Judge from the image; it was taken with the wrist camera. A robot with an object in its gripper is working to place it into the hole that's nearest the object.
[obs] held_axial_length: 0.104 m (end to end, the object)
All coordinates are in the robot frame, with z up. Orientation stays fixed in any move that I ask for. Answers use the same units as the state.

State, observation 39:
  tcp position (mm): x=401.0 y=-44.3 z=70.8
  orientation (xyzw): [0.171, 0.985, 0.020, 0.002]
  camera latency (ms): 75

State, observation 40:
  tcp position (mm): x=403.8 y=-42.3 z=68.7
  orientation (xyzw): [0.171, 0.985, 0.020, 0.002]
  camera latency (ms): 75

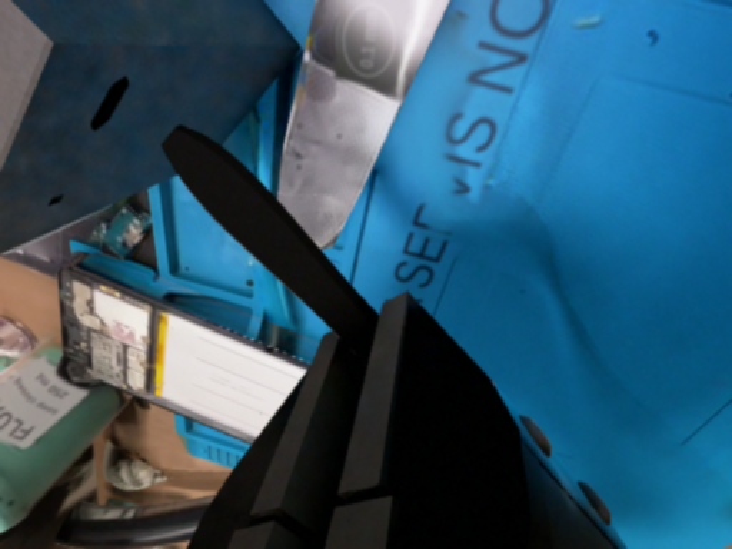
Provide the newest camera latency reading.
75 ms
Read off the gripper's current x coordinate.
403.8
